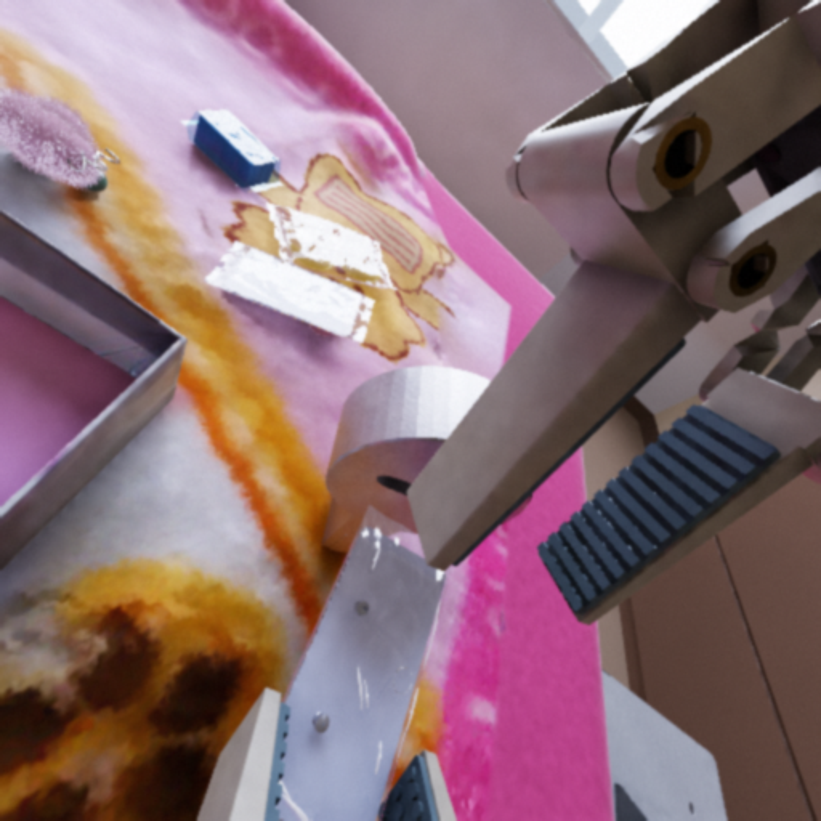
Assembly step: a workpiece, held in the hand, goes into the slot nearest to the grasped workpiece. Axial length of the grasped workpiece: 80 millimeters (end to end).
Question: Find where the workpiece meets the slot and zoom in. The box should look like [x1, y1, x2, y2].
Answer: [120, 311, 630, 821]
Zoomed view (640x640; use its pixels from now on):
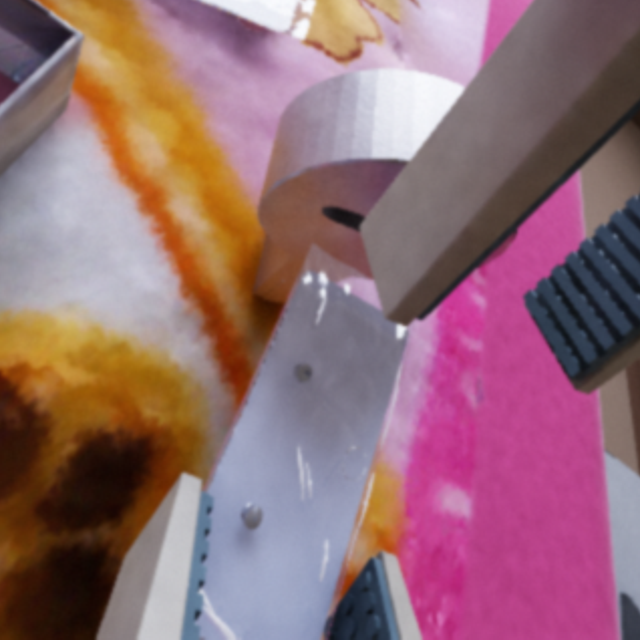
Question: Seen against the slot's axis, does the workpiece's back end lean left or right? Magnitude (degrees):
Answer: left, 15.9°
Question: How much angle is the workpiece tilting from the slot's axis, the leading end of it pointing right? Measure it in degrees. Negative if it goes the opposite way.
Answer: 15.9
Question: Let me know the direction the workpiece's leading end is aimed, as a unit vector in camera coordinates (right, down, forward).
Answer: [0.34, -0.77, 0.54]
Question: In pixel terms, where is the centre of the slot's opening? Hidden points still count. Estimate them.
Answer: [385, 233]
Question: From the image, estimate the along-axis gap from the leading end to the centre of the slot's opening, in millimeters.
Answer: 8 mm
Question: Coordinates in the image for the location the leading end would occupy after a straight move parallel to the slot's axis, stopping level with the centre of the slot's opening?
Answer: [370, 249]
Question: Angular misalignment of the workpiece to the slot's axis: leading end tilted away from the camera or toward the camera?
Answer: toward
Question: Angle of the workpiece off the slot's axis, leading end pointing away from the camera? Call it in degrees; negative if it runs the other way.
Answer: -3.5
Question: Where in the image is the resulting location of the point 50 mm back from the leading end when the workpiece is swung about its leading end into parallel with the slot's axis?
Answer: [351, 511]
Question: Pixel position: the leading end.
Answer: [368, 276]
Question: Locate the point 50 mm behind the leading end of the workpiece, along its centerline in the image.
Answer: [289, 493]
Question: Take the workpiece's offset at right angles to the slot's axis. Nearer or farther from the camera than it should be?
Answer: farther
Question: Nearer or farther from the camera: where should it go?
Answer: nearer
